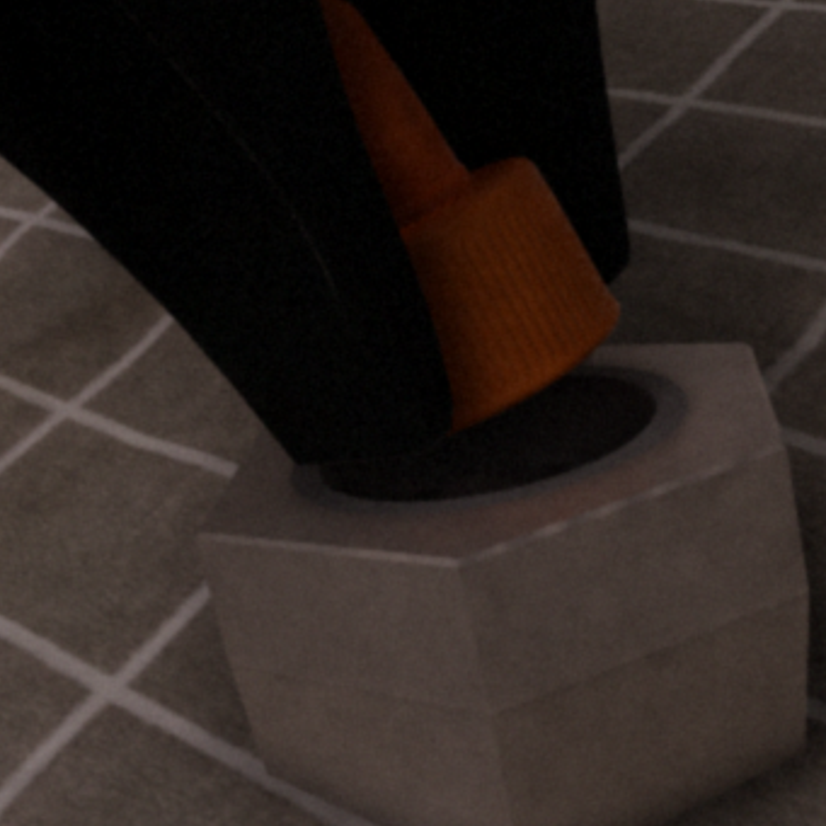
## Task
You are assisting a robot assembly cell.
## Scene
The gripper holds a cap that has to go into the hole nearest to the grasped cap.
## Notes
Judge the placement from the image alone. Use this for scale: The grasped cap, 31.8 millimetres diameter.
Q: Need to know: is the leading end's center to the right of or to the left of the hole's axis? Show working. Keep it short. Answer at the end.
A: Leading end at [489, 374], hole at [482, 433]
Gap along the axis ≈ 5.6 mm
Pushed straight in, it lands at [499, 421]
Its miss has a component of 19.3 px to the right
Scale that way ≈ 9.04 px/mm
Offset = 19.3 / 9.04 = 2.1 mm
Final answer: right
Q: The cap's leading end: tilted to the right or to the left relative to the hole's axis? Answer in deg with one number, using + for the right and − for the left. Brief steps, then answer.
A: Leading end at [489, 374]
20 mm back along its center line: [406, 219]
If it were straight, that would be at [453, 202]
The difference has a component of 49.3 px to the left
At about 9.29 px/mm, that's 49.3 / 9.29 = 5.3 mm
Its back end leans asin(5.3 / 20) = 15° that way, so its leading end points to the right
Final answer: 15
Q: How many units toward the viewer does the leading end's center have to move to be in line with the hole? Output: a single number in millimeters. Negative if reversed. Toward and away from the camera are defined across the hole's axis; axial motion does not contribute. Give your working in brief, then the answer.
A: Leading end at [489, 374], hole at [482, 433]
Gap along the axis ≈ 5.6 mm
Pushed straight in, it lands at [499, 421]
Its miss has a component of 8.7 px away from the viewer
Scale that way ≈ 2.79 px/mm
Offset = 8.7 / 2.79 = 3.1 mm
Final answer: 3.1
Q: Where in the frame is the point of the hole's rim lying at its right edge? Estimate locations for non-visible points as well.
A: [654, 397]
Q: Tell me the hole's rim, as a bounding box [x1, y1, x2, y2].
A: [318, 374, 656, 501]
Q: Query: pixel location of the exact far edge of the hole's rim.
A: [473, 386]
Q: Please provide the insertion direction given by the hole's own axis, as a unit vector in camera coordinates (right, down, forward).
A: [0.25, 0.93, 0.27]
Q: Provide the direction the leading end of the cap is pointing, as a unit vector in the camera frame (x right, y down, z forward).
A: [0.50, 0.85, 0.19]
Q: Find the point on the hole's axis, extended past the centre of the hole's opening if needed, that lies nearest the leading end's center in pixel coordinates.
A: [472, 386]
